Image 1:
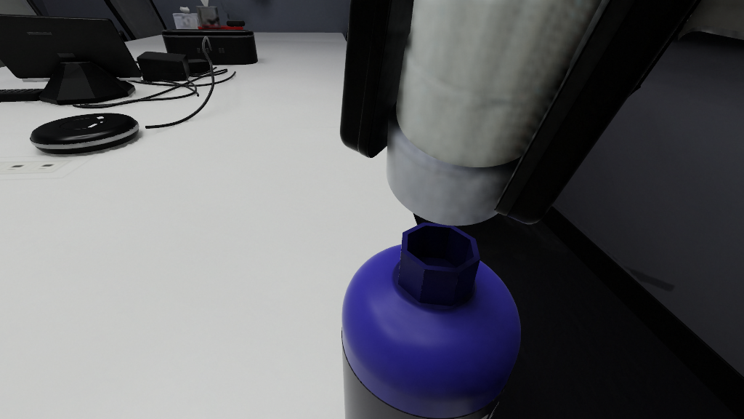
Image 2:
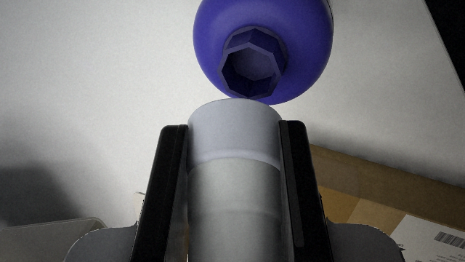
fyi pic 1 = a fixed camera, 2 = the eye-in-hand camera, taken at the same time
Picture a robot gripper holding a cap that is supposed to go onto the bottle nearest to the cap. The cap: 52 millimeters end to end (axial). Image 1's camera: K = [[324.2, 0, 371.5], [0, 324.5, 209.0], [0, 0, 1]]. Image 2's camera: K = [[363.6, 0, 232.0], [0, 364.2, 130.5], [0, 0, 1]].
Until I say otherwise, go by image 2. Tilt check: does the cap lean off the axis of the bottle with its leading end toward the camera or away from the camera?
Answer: Toward

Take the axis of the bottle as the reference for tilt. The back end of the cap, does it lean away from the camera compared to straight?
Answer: Yes

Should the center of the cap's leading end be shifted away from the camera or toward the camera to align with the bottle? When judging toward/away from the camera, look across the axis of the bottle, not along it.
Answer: Toward

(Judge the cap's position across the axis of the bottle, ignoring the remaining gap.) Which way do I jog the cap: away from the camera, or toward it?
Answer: toward

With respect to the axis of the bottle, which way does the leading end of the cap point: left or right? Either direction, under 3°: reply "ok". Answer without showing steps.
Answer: Left

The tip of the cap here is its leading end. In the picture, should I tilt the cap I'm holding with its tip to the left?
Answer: No
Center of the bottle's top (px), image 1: (439, 245)
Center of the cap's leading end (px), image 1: (448, 173)
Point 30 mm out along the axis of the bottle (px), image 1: (460, 125)
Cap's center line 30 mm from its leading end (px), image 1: (494, 17)
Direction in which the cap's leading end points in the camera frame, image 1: [0.01, 0.54, 0.84]
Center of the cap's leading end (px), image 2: (235, 125)
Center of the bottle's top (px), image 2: (248, 73)
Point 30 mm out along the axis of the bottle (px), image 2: (226, 132)
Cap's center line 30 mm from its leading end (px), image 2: (234, 241)
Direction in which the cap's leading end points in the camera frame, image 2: [0.01, -0.86, 0.52]
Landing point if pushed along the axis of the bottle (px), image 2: (249, 85)
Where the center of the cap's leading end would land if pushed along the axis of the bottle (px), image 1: (434, 254)

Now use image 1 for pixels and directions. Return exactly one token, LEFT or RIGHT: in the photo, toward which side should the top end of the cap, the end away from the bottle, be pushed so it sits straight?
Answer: LEFT

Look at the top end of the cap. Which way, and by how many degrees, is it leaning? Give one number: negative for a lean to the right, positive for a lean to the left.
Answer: -5°
